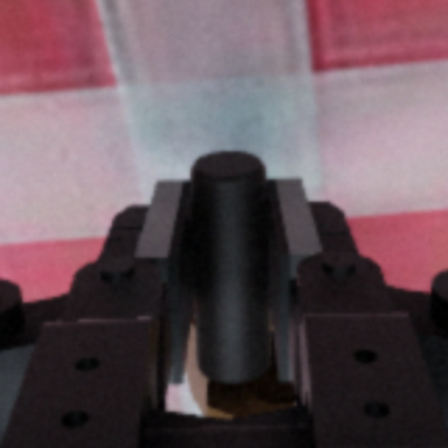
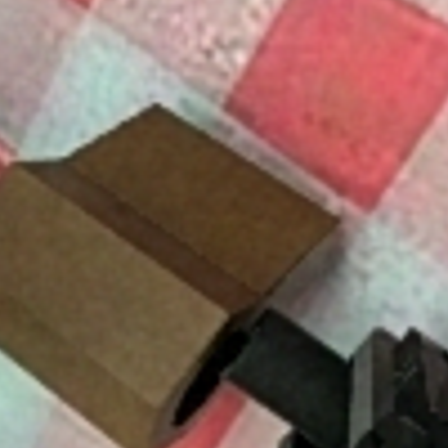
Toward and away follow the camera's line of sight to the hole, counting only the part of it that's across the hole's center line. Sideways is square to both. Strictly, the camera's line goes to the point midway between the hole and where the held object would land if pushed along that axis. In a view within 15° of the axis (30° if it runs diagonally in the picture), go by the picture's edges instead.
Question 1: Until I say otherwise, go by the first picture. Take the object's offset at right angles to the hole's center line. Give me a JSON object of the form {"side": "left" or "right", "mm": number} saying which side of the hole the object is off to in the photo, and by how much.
{"side": "left", "mm": 10.0}
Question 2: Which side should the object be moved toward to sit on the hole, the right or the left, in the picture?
right
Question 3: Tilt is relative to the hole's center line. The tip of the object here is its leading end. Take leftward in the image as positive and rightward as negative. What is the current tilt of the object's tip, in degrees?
8°
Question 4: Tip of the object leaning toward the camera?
Yes
